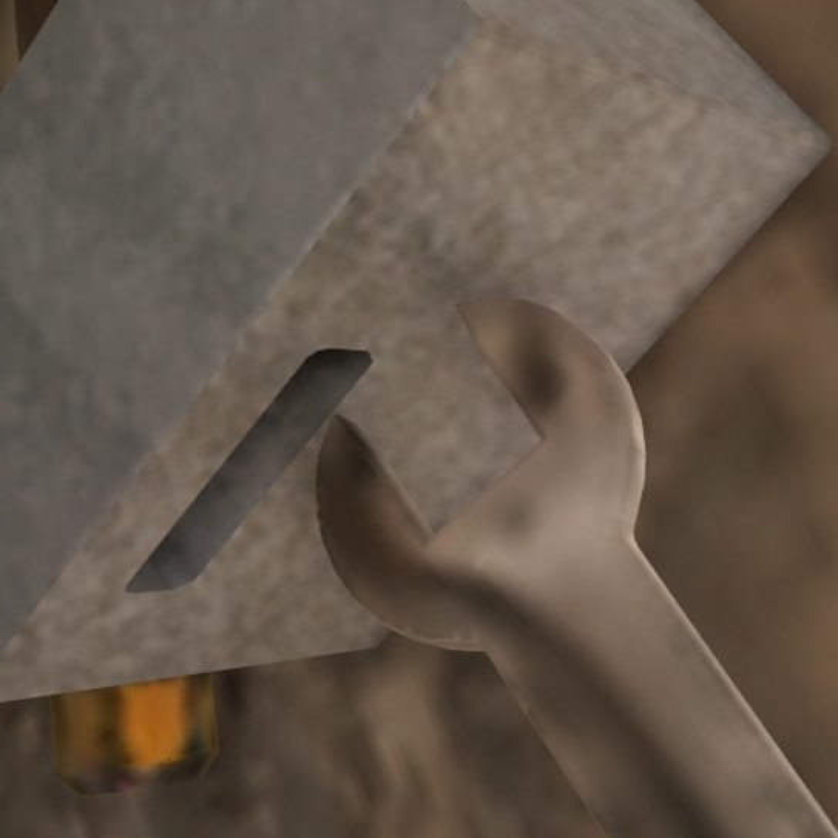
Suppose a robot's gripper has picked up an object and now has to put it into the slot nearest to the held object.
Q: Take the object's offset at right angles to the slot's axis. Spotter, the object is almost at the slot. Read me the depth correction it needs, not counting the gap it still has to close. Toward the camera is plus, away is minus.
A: -6 mm
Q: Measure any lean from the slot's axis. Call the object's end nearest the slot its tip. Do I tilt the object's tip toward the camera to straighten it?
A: Yes.
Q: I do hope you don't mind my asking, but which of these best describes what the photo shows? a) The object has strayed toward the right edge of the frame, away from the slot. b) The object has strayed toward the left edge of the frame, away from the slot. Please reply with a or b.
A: a
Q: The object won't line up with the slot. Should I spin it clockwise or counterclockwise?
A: Spin it 16° counterclockwise.
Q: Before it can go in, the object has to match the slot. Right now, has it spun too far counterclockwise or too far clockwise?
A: clockwise
